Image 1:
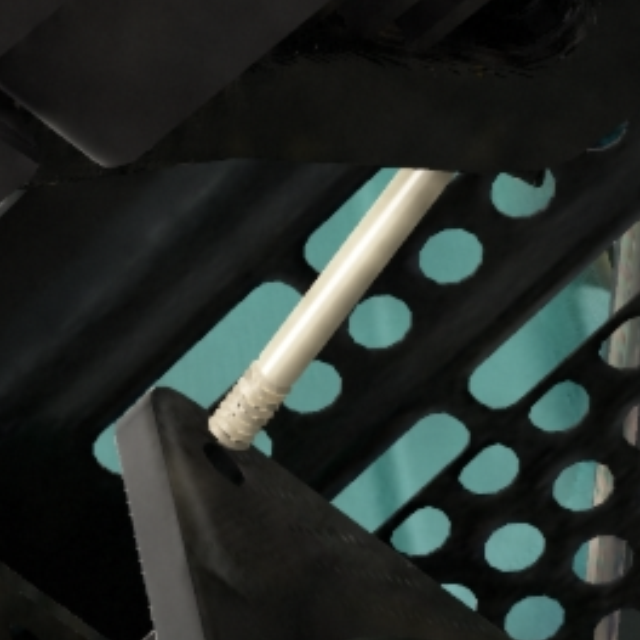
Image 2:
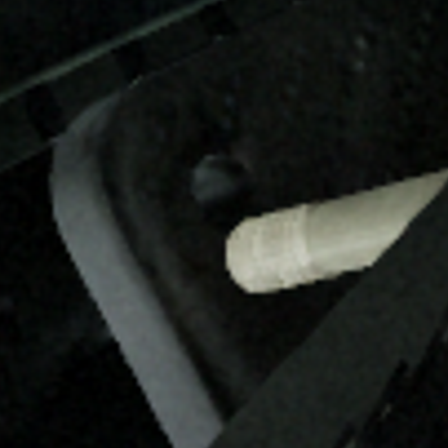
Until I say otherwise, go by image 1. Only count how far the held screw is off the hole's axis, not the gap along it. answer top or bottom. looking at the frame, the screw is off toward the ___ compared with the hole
top
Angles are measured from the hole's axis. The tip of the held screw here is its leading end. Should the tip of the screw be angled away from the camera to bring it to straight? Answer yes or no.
no
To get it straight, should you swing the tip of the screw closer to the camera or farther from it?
closer
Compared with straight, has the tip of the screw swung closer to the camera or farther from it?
farther
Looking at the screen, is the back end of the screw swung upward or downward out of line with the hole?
upward
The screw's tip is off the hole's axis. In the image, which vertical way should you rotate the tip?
Up
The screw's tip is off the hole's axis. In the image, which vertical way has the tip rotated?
Down
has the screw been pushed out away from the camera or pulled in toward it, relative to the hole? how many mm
pulled in toward the camera, 4.2 mm
